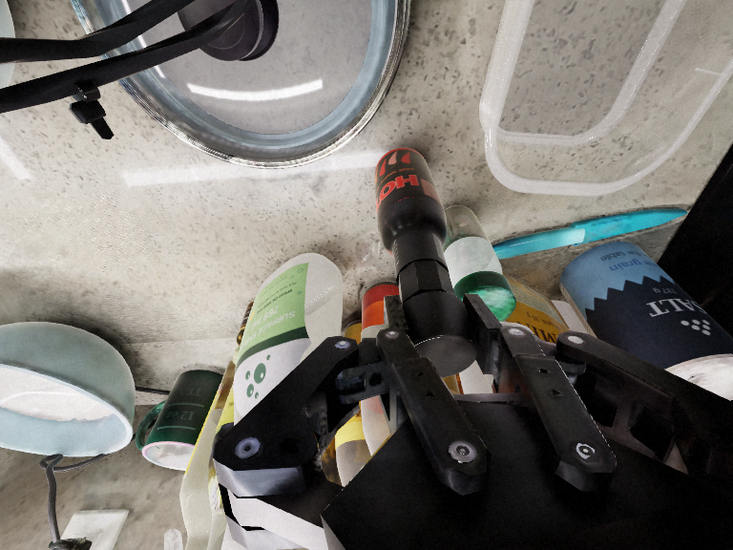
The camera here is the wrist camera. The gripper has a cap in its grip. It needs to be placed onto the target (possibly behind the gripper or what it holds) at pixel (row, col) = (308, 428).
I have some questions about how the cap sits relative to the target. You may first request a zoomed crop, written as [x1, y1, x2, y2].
[340, 260, 470, 390]
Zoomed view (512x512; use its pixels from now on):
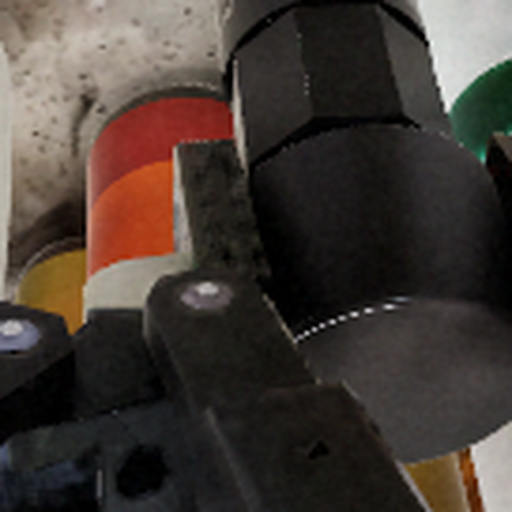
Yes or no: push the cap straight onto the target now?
No. Move the cap 2 mm away from the camera. Then guide it straight on.
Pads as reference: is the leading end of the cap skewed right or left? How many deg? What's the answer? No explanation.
0°
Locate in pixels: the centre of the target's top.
(350, 190)
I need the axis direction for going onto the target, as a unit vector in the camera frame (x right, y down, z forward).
[-0.01, -0.66, 0.75]
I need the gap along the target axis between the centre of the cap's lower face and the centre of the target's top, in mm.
7 mm
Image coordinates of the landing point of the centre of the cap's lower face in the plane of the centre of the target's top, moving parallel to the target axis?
(349, 181)
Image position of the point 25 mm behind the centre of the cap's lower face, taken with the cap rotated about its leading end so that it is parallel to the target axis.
(391, 388)
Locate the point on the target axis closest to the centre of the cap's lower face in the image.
(358, 229)
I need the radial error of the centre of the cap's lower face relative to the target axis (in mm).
2 mm
